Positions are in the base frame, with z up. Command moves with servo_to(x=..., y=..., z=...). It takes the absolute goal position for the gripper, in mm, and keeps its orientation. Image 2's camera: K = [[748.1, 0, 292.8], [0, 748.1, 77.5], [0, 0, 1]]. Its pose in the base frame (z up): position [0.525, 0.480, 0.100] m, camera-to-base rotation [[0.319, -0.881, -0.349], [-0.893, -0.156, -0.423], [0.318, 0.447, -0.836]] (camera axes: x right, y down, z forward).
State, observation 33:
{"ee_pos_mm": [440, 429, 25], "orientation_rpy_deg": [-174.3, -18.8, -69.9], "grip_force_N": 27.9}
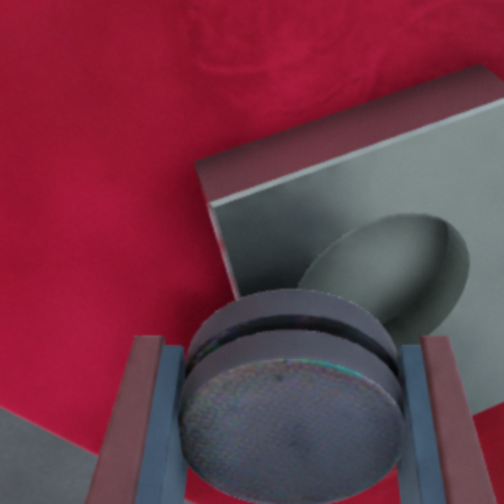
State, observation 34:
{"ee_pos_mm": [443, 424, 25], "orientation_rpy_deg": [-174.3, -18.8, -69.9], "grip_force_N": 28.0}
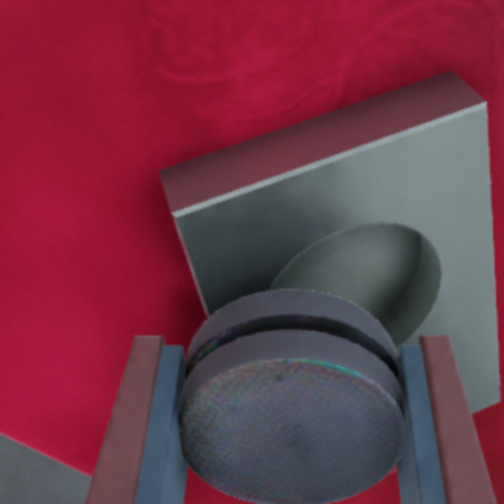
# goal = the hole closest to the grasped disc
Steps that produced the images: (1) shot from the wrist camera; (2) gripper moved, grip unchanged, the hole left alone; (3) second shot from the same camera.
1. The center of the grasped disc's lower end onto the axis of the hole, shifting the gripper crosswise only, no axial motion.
servo_to(x=448, y=410, z=25)
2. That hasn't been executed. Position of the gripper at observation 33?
[440, 429, 25]
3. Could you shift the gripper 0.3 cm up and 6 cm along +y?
servo_to(x=443, y=484, z=28)
